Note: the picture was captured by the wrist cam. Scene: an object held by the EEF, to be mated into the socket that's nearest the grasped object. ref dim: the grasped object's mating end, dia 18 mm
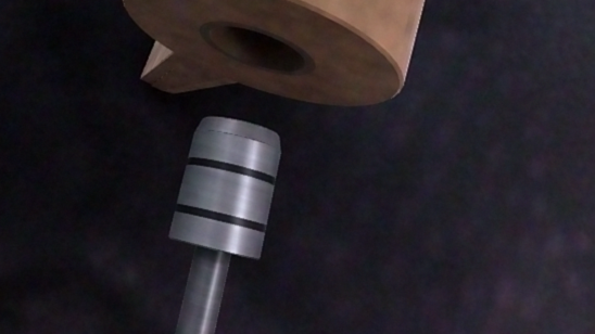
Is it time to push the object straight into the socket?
Not yet. Tilt the object's tail end 6° left, pivoting on its leading end. Move the object 2 mm left and 5 mm to the near side. Then guide it straight in.
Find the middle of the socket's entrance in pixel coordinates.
(256, 49)
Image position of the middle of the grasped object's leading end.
(240, 127)
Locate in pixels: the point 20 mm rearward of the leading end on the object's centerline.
(218, 227)
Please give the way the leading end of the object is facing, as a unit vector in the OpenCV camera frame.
[0.22, -0.92, 0.32]
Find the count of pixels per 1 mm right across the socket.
4.9
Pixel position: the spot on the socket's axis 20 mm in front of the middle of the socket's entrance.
(224, 141)
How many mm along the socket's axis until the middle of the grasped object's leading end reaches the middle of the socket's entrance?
15 mm
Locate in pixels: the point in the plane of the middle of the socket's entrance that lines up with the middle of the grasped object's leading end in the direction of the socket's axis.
(263, 60)
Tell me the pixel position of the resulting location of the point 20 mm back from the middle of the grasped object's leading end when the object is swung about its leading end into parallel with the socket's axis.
(208, 224)
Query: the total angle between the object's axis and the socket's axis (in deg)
6
